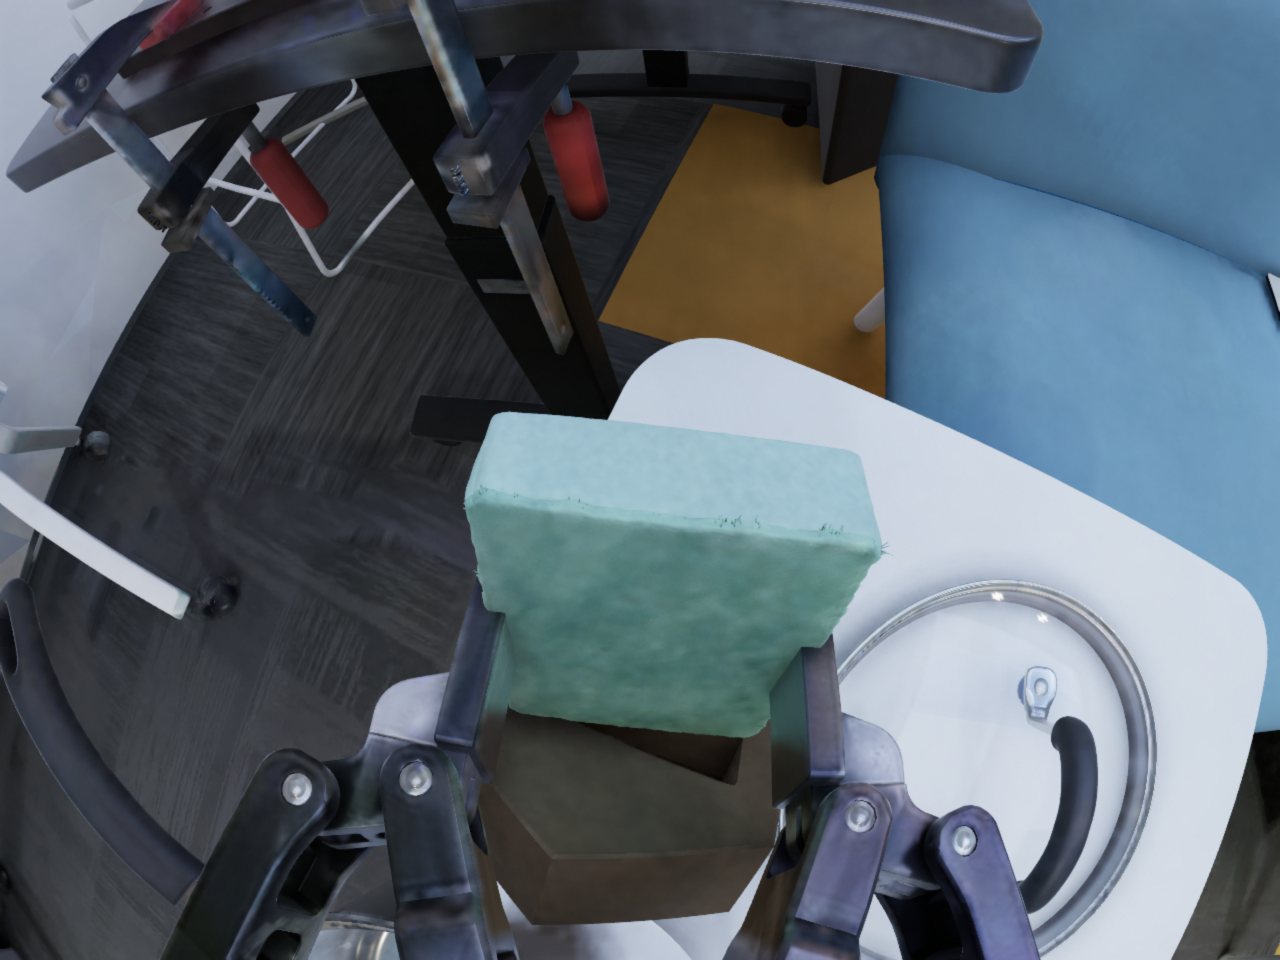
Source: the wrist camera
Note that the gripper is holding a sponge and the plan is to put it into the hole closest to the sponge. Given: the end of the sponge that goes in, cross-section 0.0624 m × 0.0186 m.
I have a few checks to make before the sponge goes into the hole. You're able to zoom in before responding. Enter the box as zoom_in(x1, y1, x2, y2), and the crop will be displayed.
zoom_in(310, 280, 910, 880)
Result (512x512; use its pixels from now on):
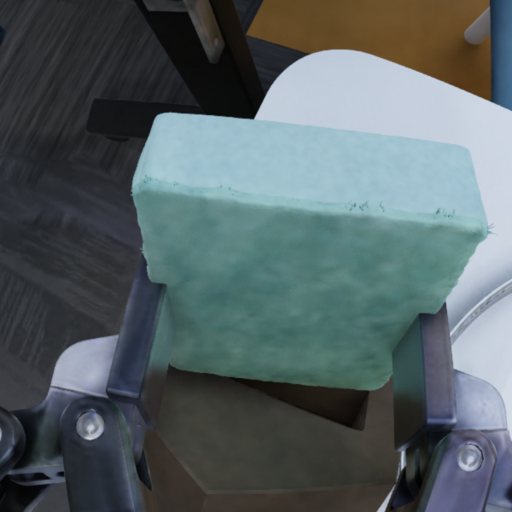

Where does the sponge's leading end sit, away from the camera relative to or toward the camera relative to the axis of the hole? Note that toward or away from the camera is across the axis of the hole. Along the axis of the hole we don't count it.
Toward

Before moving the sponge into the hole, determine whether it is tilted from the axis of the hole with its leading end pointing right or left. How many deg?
Right, 2.3°

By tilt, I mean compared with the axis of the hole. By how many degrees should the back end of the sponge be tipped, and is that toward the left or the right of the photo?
2.3°, toward the right.

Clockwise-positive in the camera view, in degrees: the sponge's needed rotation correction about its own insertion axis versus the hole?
18.1°

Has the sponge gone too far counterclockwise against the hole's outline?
Yes

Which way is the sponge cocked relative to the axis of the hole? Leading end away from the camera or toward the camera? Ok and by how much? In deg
Away, 28.7°

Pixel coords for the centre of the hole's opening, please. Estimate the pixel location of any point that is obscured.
x=272, y=374

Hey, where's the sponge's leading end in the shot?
x=277, y=357

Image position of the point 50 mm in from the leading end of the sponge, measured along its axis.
x=296, y=267

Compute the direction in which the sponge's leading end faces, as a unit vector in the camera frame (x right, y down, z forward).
[-0.09, 0.68, 0.72]

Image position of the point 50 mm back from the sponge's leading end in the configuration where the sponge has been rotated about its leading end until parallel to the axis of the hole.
x=325, y=206

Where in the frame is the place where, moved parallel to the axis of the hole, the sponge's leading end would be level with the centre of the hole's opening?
x=268, y=383

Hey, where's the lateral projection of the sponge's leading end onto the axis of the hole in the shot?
x=280, y=348

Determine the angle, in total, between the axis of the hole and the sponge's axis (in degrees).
28.8°
